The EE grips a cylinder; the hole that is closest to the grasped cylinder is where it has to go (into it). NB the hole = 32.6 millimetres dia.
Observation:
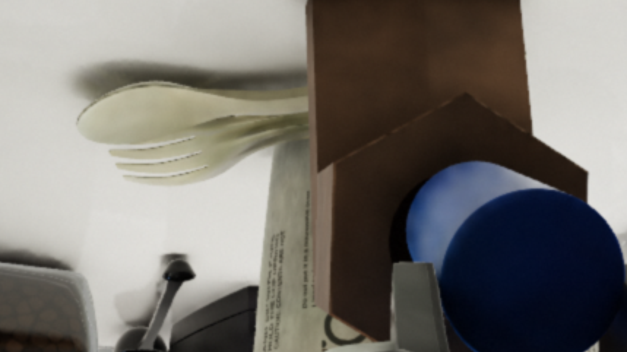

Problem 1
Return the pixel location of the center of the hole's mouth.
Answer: (460, 242)

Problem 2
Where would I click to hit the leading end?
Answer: (473, 229)

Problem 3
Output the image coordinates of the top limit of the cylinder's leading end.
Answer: (475, 161)

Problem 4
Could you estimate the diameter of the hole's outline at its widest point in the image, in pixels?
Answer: 145

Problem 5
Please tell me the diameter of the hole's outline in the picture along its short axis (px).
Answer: 141

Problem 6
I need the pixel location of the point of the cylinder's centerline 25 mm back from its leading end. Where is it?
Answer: (493, 247)

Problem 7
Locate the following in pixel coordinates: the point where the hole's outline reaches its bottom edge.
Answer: (460, 314)

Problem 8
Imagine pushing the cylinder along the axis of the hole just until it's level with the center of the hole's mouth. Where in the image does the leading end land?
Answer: (467, 229)

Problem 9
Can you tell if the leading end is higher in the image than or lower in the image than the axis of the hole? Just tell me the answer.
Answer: higher

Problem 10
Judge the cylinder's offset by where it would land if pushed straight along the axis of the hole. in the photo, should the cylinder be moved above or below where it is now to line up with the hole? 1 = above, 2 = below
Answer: 2

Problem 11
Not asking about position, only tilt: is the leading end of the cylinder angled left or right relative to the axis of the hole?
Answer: right

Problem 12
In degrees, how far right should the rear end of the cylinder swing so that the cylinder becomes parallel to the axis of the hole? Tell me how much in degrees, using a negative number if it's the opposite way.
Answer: 5

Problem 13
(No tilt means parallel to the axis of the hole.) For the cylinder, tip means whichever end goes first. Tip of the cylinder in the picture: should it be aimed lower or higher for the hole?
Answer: lower

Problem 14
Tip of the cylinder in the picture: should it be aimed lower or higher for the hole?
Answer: lower

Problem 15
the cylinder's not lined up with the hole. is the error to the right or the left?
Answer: to the right

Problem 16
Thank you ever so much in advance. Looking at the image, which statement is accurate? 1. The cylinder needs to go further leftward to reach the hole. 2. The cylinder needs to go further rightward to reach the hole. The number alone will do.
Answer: 1
